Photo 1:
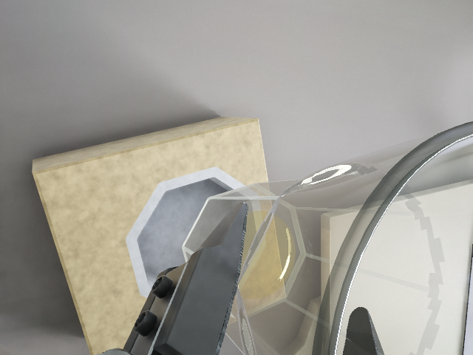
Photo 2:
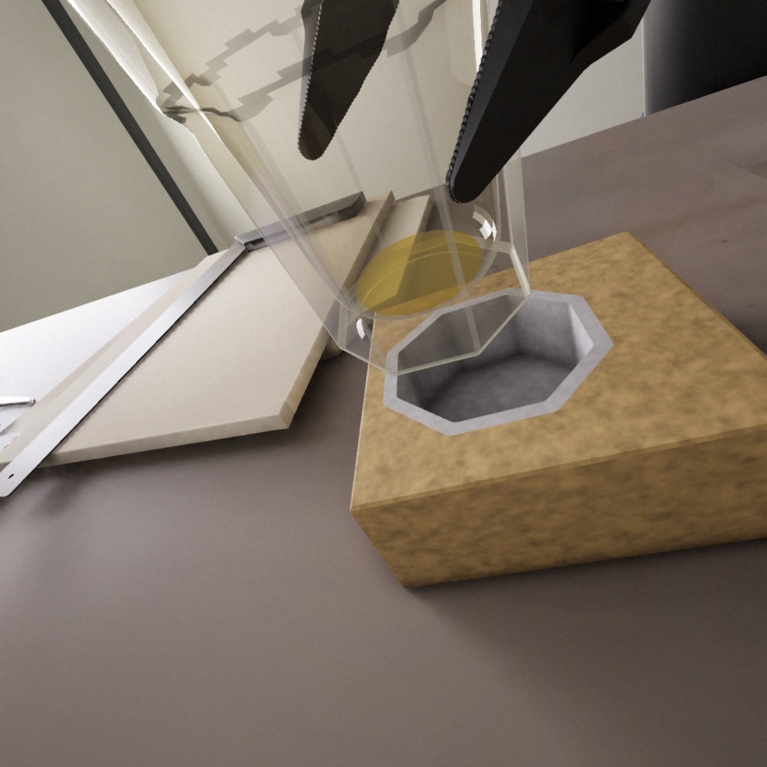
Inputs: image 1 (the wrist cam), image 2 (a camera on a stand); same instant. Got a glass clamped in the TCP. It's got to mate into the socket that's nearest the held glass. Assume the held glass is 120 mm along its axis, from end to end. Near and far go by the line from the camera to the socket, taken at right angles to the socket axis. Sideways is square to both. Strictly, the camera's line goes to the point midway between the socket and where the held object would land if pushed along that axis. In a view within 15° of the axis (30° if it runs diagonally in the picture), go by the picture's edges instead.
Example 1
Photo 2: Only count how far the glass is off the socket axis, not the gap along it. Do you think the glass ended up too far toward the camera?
No
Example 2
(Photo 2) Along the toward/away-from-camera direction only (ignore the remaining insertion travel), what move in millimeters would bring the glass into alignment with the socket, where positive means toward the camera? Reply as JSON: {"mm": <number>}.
{"mm": 2}
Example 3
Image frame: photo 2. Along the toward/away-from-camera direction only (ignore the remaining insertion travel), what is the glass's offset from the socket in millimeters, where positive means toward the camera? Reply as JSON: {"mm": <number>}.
{"mm": -2}
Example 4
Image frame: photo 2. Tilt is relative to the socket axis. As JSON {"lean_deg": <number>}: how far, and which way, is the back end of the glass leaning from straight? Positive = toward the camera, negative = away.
{"lean_deg": 11}
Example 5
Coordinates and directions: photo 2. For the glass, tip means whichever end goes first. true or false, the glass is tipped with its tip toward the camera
false
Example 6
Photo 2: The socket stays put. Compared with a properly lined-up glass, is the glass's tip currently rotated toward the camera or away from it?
The tip is rotated 11° away from the camera.
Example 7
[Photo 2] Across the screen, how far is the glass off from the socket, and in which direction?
12 mm to the left
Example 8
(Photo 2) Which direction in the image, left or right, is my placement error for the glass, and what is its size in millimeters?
Left, 12 mm
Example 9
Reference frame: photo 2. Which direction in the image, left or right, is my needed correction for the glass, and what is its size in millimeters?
Right, 12 mm
